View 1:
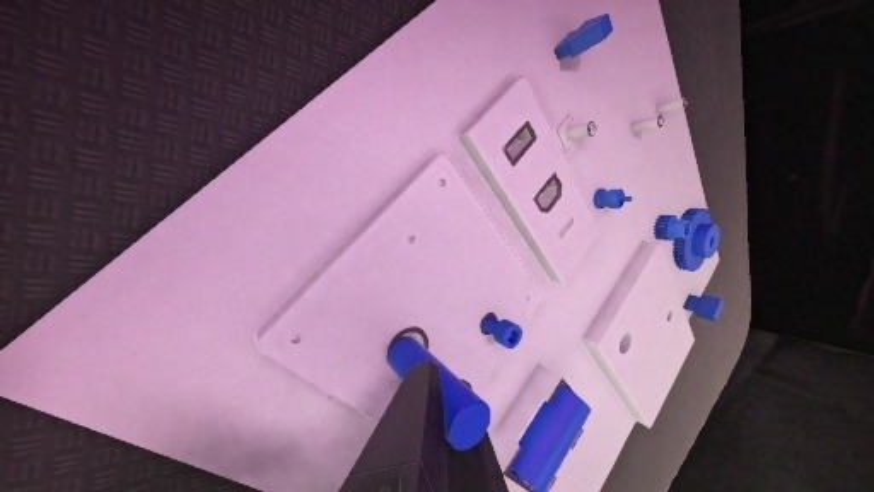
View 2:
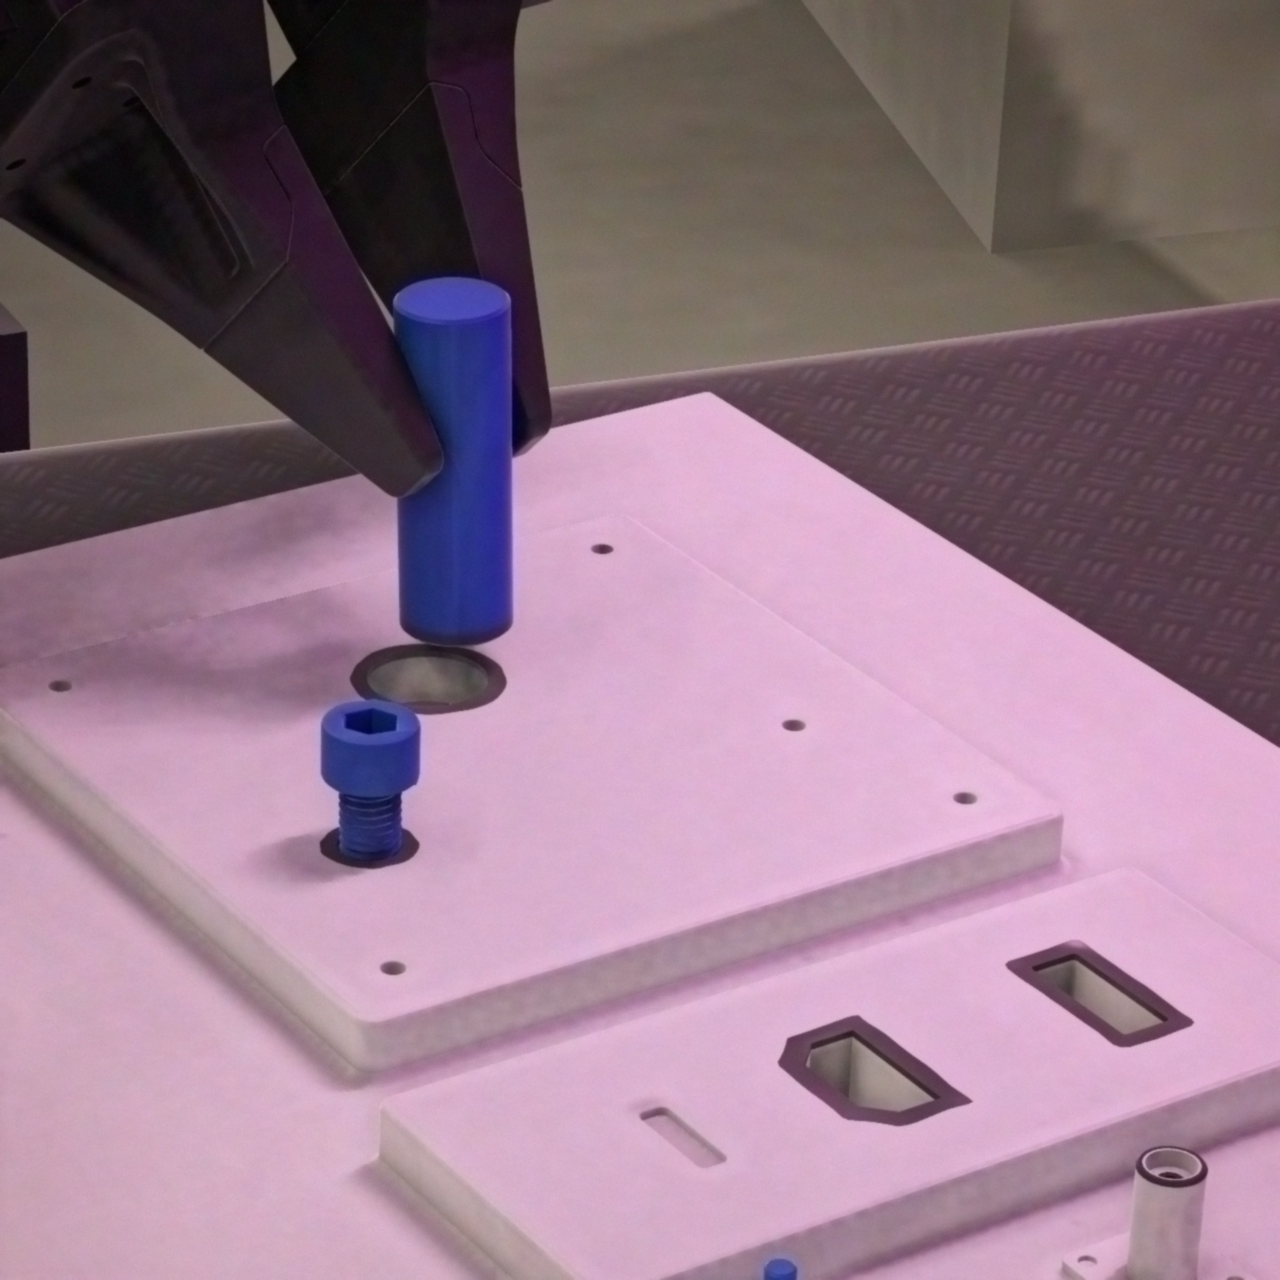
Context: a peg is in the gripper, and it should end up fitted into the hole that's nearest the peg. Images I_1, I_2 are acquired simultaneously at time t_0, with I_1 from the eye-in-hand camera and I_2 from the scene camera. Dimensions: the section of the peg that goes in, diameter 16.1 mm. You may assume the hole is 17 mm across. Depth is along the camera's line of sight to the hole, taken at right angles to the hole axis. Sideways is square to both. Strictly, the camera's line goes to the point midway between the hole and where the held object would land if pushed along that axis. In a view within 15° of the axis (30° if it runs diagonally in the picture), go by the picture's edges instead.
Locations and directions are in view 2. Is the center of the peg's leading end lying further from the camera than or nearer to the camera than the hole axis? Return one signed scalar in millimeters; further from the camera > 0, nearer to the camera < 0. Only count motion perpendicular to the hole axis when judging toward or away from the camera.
+5

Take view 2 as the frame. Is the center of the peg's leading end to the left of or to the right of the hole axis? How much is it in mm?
Right, 4 mm

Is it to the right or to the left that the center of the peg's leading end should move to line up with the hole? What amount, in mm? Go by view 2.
Left, 4 mm

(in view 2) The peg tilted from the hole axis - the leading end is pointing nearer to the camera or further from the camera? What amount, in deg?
0 degrees
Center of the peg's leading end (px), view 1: (402, 352)
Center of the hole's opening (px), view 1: (408, 349)
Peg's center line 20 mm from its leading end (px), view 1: (424, 376)
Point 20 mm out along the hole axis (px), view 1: (429, 370)
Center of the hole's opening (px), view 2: (427, 678)
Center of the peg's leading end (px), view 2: (456, 623)
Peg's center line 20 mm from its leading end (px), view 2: (455, 494)
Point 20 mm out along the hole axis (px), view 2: (429, 550)
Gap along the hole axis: 6 mm
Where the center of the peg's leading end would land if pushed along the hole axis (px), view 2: (455, 662)
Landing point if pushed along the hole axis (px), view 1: (397, 347)
